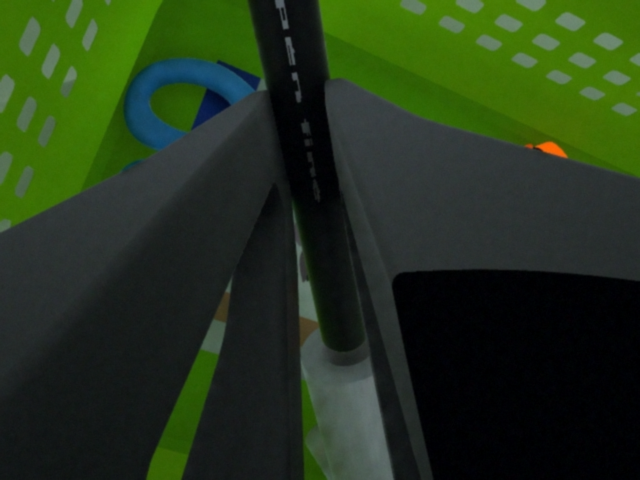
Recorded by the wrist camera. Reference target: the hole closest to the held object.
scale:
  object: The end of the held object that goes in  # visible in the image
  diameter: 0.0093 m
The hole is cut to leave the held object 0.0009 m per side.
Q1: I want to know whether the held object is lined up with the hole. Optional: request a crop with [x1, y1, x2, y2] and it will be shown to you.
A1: [200, 180, 470, 450]
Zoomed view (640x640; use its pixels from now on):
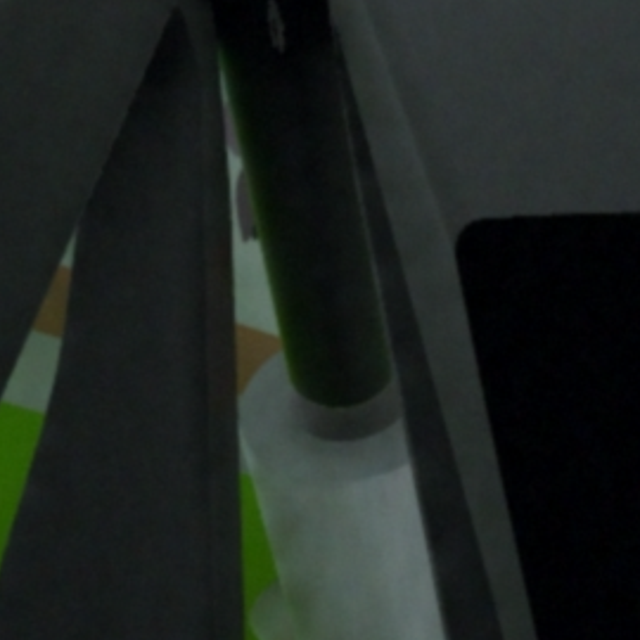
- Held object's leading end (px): (343, 372)
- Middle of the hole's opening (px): (349, 396)
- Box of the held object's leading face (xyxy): [289, 333, 398, 414]
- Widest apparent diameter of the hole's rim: 124 px
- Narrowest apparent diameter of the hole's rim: 84 px
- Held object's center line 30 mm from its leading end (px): (289, 77)
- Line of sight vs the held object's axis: 44°
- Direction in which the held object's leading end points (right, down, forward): [0.16, 0.81, 0.56]
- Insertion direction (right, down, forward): [0.19, 0.86, 0.47]
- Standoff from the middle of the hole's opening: 5.0 mm
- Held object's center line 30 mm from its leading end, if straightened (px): (277, 59)
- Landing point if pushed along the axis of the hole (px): (352, 415)
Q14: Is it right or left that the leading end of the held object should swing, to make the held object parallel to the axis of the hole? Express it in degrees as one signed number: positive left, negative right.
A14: -1
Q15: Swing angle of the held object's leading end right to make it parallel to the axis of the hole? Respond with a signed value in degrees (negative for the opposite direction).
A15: 1
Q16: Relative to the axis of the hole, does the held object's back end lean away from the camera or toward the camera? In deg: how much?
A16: Toward, 6°
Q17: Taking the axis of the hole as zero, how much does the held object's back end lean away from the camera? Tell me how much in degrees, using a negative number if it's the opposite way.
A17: -6
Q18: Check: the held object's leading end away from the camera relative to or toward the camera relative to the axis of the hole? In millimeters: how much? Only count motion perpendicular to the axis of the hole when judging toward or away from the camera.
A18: Toward, 2.5 mm
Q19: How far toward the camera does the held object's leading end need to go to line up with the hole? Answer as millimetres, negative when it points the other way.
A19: -2.5
